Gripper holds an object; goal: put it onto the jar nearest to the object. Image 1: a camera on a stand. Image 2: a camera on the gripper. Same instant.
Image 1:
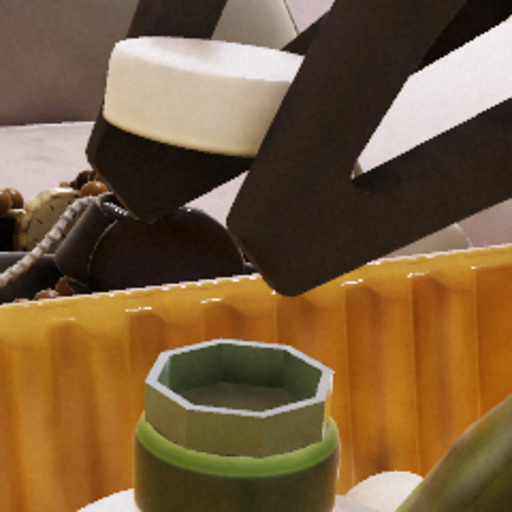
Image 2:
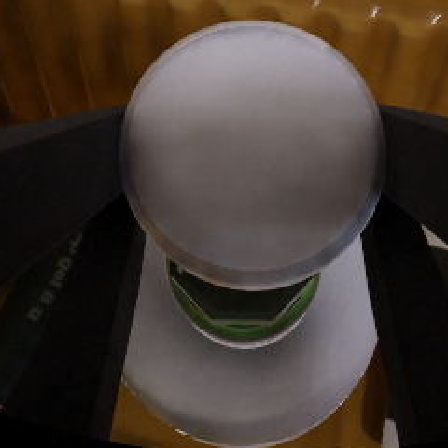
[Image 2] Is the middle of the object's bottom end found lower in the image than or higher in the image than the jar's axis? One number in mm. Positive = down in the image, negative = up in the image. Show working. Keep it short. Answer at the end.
Bottom at x=251, y=158, jar at x=242, y=244
Gap along the axis ≈ 34.2 mm
Pushed straight on, it lands at x=253, y=230
Its miss has a component of 13.3 px up in the image
Scale that way ≈ 5.77 px/mm
Offset = 13.3 / 5.77 = 2.3 mm
So: -2.3
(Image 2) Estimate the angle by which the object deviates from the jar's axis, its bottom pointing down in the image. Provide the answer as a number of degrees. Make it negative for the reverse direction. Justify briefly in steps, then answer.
Bottom at x=251, y=158
10 mm back along its center line: x=251, y=136
If it were straight, that would be at x=250, y=126
The difference has a component of 9.7 px down in the image
At about 8.0 px/mm, that's 9.7 / 8.0 = 1.2 mm
Its upper end leans asin(1.2 / 10) = 7° that way, so its bottom points up in the image
So: -7
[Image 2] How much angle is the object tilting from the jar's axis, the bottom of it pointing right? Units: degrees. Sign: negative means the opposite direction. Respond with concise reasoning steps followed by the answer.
Bottom at x=251, y=158
10 mm back along its center line: x=251, y=136
If it were straight, that would be at x=250, y=126
The difference has a component of 0.5 px right
At about 8.68 px/mm, that's 0.5 / 8.68 = 0.1 mm
Its upper end leans asin(0.1 / 10) = 1° that way, so its bottom points left
So: -1
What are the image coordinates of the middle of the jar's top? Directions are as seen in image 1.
x=241, y=374
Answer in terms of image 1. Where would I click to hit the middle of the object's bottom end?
x=226, y=132
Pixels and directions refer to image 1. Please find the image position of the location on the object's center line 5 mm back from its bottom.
x=231, y=94
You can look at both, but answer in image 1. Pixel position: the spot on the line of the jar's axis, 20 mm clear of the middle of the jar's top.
x=245, y=237
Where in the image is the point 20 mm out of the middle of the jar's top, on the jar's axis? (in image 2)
x=239, y=209
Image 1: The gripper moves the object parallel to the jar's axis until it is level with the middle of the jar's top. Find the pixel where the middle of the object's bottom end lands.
x=219, y=373
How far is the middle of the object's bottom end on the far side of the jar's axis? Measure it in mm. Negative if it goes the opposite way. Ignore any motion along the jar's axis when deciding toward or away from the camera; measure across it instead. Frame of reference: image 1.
0.2
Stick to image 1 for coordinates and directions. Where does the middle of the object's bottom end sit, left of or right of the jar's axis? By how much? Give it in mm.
left, 3.0 mm
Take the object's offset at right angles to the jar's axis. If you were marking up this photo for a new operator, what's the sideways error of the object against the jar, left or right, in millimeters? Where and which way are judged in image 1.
Left, 3.0 mm
